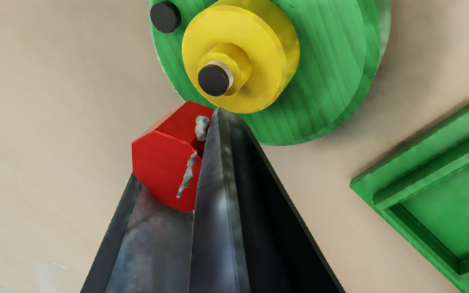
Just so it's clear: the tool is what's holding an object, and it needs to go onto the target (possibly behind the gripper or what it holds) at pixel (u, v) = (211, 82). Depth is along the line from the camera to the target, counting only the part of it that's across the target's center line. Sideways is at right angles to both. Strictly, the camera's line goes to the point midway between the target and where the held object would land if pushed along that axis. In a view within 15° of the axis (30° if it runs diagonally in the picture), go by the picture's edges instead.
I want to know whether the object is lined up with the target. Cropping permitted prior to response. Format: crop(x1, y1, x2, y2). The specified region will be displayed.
crop(120, 30, 320, 230)
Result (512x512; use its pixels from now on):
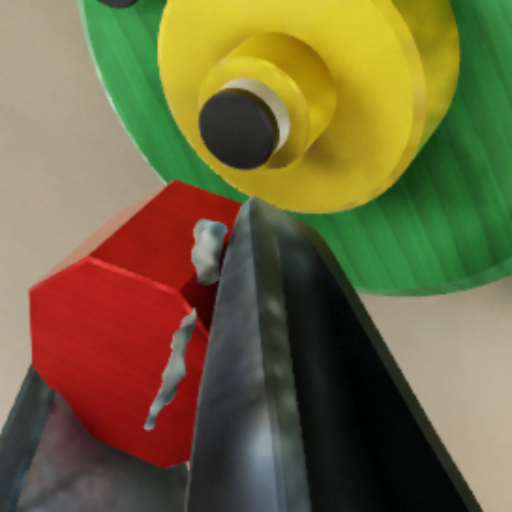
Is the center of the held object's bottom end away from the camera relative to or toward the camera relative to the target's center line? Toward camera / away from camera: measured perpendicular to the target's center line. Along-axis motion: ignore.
Away
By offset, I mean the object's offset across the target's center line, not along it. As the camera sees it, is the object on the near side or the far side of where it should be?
the far side
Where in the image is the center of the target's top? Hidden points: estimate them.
[234, 133]
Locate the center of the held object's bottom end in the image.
[210, 281]
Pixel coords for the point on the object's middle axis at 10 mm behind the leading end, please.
[156, 339]
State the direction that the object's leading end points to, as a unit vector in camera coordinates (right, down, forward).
[0.42, -0.51, 0.75]
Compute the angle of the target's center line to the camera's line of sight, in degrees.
38 degrees
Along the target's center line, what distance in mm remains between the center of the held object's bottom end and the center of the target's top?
8.9 mm
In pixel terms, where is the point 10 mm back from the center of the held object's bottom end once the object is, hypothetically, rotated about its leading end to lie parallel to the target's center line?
[157, 341]
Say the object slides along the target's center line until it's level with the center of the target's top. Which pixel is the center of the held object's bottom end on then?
[251, 235]
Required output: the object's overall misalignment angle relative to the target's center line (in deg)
1 degree
